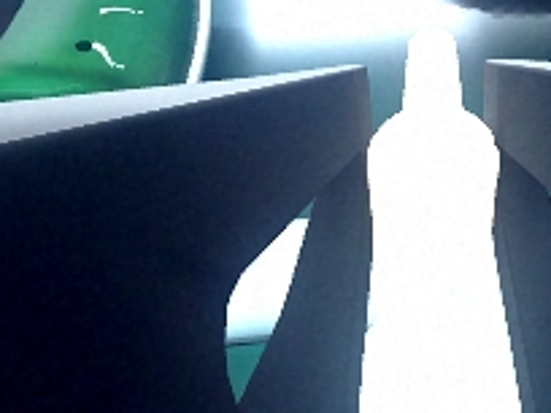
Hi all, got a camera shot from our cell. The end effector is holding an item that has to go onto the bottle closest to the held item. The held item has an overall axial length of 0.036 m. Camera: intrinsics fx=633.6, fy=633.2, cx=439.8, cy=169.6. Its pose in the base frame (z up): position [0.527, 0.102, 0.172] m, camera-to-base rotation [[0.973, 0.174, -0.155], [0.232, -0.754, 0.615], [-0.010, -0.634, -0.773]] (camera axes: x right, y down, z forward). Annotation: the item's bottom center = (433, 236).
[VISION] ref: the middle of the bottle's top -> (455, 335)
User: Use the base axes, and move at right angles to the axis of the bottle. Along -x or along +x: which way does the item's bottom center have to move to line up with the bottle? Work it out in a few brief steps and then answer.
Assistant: Move right ≈ 3.3 mm, along [0.97, 0.23, 0.00]
Move farther from the camera ≈ -3.6 mm, along [-0.23, 0.97, 0.00]
x: 3.3 × 0.97 + -3.6 × -0.23 = 4.0 mm
Final answer: +x
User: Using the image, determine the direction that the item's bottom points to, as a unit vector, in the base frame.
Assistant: [0.02, -0.01, -1.00]
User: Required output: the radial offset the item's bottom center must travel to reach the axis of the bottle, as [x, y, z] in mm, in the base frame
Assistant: [4.1, -2.8, 0.0]
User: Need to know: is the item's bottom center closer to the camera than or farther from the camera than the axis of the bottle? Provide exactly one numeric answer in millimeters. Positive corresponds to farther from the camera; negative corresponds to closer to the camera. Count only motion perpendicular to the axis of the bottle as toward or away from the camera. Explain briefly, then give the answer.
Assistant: Bottom at (433, 236), bottle at (455, 335)
Gap along the axis ≈ 25.5 mm
Pushed straight on, it lands at (436, 316)
Its miss has a component of 19.3 px farther from the camera
Scale that way ≈ 5.33 px/mm
Offset = 19.3 / 5.33 = 3.6 mm
Final answer: 3.6
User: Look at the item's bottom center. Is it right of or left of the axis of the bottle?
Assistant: left
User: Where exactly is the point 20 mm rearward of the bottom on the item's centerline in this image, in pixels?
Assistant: (428, 142)
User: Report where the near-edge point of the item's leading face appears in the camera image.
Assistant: (433, 288)
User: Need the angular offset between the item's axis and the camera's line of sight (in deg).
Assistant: 34
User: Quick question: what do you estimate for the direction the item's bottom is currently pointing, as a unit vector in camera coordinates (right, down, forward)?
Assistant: [0.02, 0.64, 0.76]
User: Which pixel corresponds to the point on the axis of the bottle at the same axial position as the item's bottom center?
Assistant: (457, 257)
